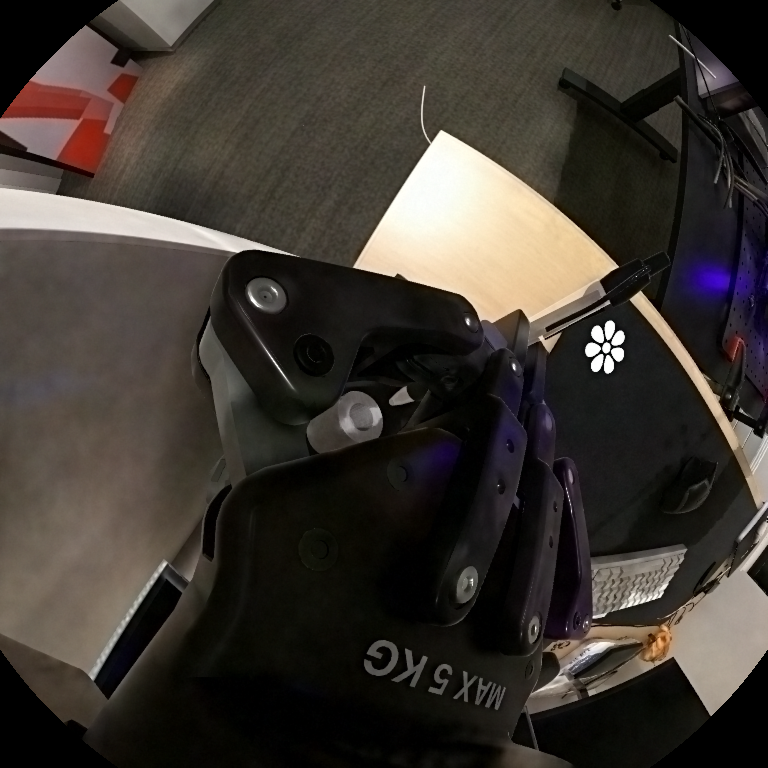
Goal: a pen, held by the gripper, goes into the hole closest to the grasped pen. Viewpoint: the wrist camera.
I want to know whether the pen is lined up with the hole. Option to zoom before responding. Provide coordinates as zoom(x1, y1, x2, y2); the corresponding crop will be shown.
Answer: zoom(320, 350, 420, 450)
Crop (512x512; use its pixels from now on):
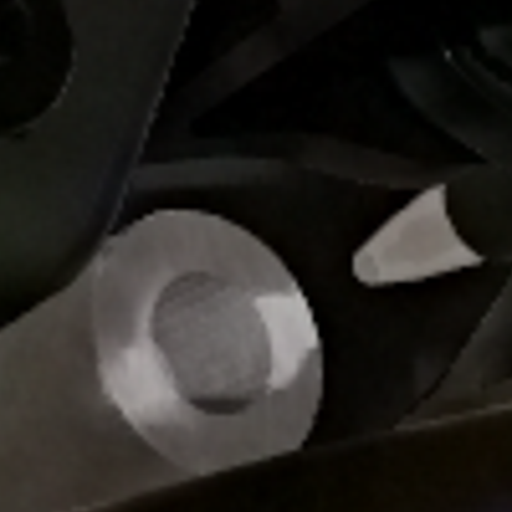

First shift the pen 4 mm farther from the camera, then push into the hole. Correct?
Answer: Not yet. That move goes the wrong way. Shift the pen 4 mm closer to the camera. Then guide it straight in.

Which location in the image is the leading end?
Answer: [365, 268]

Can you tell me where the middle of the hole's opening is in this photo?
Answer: [212, 342]

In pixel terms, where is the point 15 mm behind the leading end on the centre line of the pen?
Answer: [467, 218]

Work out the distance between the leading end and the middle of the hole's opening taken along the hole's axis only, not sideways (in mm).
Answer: 23 mm

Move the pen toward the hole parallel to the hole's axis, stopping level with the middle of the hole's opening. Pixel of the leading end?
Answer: [235, 331]

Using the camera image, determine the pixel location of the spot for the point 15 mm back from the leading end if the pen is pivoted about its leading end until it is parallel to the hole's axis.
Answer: [466, 219]
